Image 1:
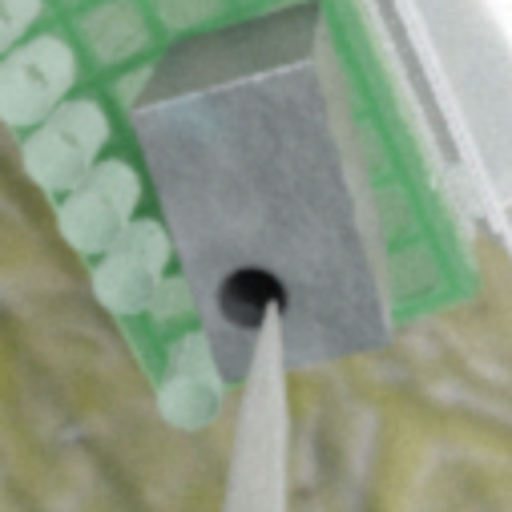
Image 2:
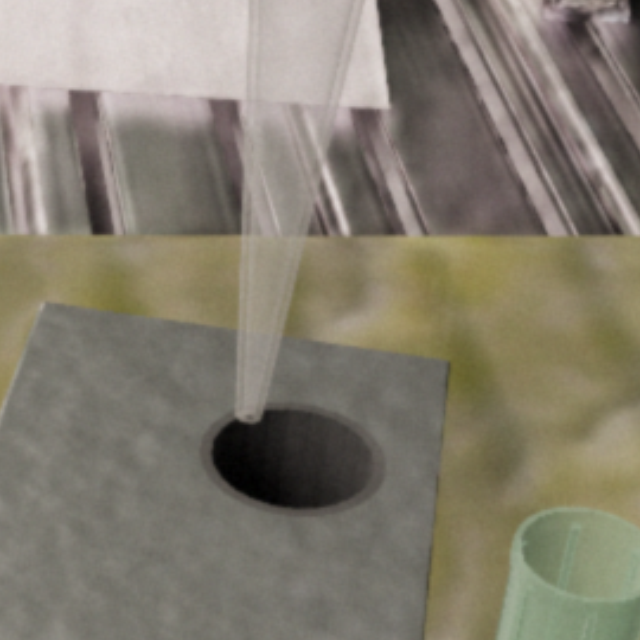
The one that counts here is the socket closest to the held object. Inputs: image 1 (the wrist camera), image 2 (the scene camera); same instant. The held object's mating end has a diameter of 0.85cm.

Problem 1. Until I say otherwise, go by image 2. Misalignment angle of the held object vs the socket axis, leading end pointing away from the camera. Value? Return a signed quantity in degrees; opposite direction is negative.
-6.5
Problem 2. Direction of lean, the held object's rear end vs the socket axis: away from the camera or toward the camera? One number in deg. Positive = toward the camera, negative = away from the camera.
-6.5
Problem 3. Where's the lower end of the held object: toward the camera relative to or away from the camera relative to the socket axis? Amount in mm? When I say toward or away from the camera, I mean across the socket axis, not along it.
Away, 1 mm
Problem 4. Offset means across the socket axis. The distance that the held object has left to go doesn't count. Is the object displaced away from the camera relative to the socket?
Yes
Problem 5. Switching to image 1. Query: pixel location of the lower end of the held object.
[272, 304]
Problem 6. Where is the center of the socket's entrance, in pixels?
[252, 298]
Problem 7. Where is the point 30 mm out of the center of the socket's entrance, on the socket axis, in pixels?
[239, 371]
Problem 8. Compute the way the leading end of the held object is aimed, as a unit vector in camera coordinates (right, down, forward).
[0.12, -0.50, 0.86]
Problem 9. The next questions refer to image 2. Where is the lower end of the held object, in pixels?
[248, 416]
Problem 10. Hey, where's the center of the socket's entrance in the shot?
[292, 457]
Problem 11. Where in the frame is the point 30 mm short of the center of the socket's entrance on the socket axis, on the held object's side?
[337, 112]
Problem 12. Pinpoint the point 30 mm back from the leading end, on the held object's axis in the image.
[299, 47]
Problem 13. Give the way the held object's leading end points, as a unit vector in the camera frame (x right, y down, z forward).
[-0.11, 0.85, 0.52]
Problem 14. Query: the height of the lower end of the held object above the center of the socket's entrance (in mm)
2 mm
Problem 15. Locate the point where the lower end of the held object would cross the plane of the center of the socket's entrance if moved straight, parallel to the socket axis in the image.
[245, 440]
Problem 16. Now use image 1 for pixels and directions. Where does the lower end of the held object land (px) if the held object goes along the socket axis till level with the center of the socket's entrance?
[273, 299]
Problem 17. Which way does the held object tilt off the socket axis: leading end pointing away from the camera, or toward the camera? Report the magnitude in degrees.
Toward, 6.3°
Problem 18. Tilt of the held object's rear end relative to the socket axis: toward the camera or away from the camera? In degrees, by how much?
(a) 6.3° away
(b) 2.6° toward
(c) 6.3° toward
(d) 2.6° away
a
